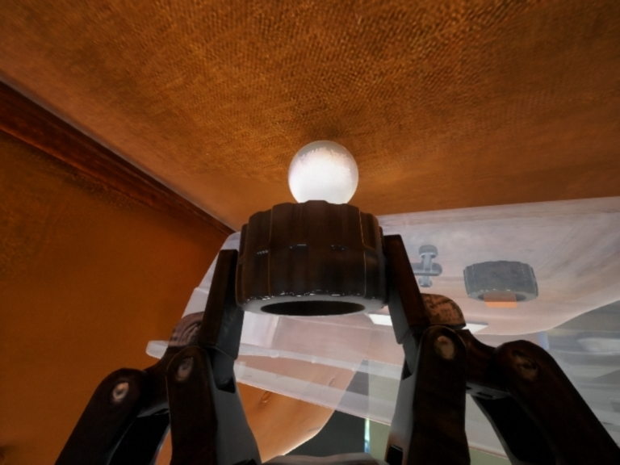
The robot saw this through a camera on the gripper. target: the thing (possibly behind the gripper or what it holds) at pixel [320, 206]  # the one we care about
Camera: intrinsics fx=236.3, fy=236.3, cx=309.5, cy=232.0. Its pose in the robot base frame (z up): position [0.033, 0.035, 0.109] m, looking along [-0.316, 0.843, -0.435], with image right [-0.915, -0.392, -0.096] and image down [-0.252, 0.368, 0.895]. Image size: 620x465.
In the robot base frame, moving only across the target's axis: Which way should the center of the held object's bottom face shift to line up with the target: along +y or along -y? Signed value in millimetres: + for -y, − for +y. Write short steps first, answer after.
Move right ≈ 2.7 mm, along [-0.93, -0.37, 0.00]
Move farther from the camera ≈ 2.6 mm, along [-0.37, 0.93, 0.00]
y: 2.7 × -0.37 + 2.6 × 0.93 = 1.4 mm
So: -1.4
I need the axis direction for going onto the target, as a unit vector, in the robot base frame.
[0.00, 0.00, -1.00]
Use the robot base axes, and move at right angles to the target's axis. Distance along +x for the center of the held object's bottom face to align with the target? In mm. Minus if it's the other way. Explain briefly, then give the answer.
Move right ≈ 2.7 mm, along [-0.93, -0.37, 0.00]
Move farther from the camera ≈ 2.6 mm, along [-0.37, 0.93, 0.00]
x: 2.7 × -0.93 + 2.6 × -0.37 = -3.5 mm
So: -3.5
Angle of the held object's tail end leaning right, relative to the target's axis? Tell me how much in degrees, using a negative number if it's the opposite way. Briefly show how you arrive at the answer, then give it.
Leading end at [311, 236]
30 mm back along its center line: [312, 305]
If it were straight, that would be at [304, 305]
The difference has a component of 8.1 px right
At about 2.53 px/mm, that's 8.1 / 2.53 = 3.2 mm
Its tail end leans asin(3.2 / 30) = 6° that way, so its leading end points left
So: 6
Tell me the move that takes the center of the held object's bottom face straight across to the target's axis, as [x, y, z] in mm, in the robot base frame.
[-3.4, 1.4, 0.0]
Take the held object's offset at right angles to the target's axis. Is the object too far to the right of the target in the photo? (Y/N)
N
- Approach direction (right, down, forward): [0.10, -0.90, 0.44]
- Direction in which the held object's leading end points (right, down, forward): [-0.01, -0.90, 0.44]
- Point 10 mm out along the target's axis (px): [318, 224]
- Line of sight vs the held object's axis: 65 degrees
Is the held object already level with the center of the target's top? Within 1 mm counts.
No
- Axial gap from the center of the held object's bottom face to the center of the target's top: 17.8 mm
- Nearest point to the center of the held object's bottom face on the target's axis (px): [317, 239]
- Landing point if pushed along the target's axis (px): [315, 203]
